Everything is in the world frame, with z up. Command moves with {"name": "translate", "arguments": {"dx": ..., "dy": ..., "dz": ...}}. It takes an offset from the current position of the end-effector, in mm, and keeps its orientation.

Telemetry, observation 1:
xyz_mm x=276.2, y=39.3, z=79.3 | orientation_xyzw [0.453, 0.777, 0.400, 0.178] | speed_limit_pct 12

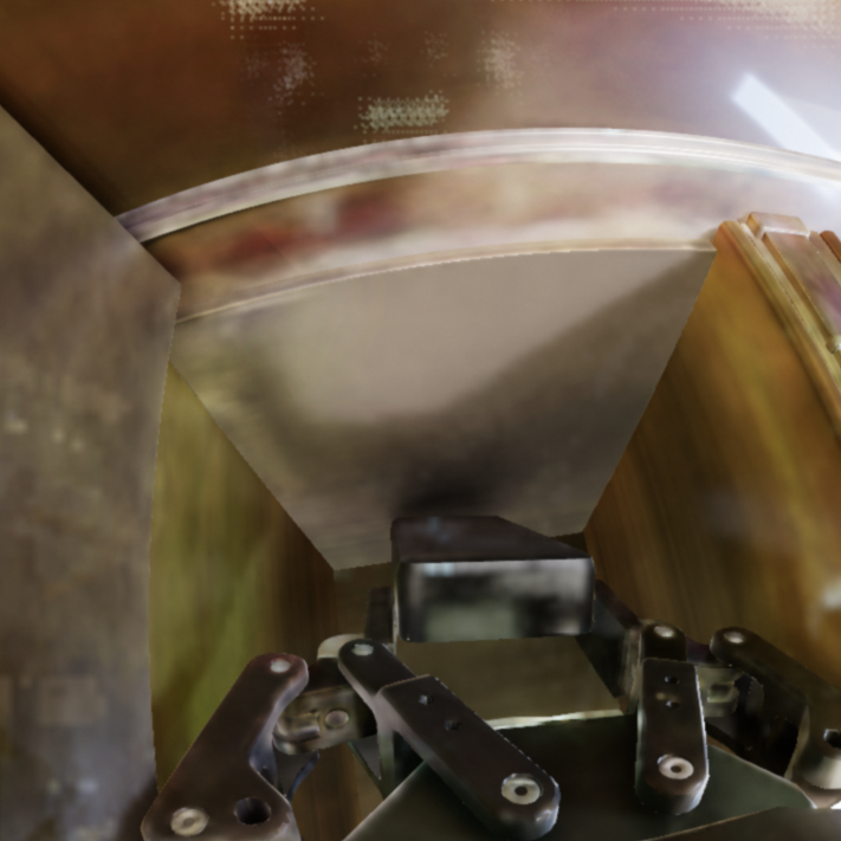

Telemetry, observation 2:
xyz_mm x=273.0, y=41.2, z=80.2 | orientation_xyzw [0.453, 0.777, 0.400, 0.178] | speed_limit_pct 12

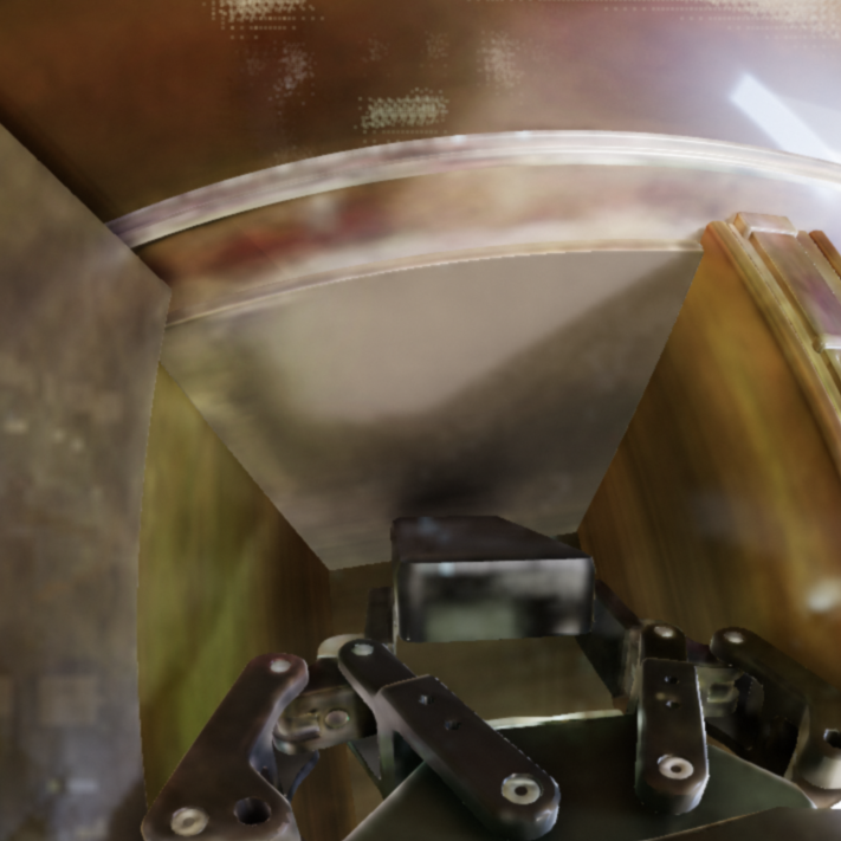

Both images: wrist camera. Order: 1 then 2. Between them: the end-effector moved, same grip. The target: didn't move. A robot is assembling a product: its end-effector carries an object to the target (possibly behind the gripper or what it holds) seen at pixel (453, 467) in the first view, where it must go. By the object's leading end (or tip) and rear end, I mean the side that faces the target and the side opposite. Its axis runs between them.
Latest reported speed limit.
12%
